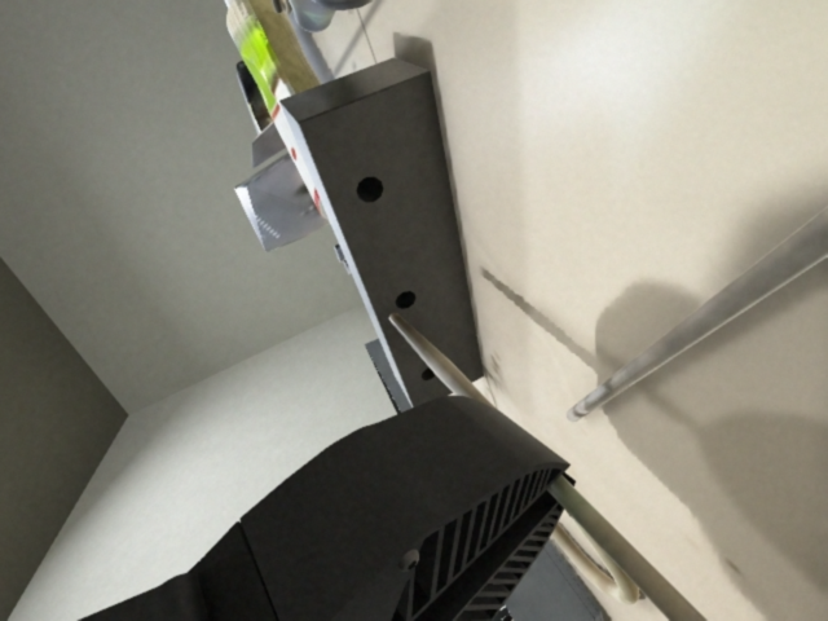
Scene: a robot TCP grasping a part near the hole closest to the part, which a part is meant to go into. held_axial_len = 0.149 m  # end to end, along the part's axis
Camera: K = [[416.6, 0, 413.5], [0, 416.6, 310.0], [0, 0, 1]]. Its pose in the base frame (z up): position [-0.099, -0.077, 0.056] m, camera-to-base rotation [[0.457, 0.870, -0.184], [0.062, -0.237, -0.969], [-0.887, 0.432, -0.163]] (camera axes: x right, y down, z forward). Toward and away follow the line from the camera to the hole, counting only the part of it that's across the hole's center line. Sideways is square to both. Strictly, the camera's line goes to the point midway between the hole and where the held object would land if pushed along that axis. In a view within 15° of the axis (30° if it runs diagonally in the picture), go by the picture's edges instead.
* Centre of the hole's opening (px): (405, 300)
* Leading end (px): (393, 317)
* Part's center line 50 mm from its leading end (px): (466, 392)
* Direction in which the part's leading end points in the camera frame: [-0.47, -0.44, 0.77]
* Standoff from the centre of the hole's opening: 10.3 mm
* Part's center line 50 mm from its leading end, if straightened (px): (454, 412)
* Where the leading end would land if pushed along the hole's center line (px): (384, 302)
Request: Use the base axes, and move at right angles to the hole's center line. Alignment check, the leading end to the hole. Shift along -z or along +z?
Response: -z
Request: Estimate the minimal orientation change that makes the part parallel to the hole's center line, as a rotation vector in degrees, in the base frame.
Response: [4, -5, -6]
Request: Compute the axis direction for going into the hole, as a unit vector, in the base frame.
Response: [-0.81, -0.58, 0.00]
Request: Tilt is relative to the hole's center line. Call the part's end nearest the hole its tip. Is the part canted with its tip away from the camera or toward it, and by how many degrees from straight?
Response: Tip away from the camera, 5°
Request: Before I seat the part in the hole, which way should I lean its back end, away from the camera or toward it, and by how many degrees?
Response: Away from the camera, by 5 degrees.
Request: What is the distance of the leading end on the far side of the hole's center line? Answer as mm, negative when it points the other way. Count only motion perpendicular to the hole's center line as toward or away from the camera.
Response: -5.6
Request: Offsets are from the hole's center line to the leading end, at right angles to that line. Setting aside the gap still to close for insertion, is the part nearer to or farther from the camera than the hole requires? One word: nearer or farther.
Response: nearer
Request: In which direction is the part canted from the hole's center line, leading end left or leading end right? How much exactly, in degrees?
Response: Left, 7°
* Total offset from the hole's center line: 9.6 mm
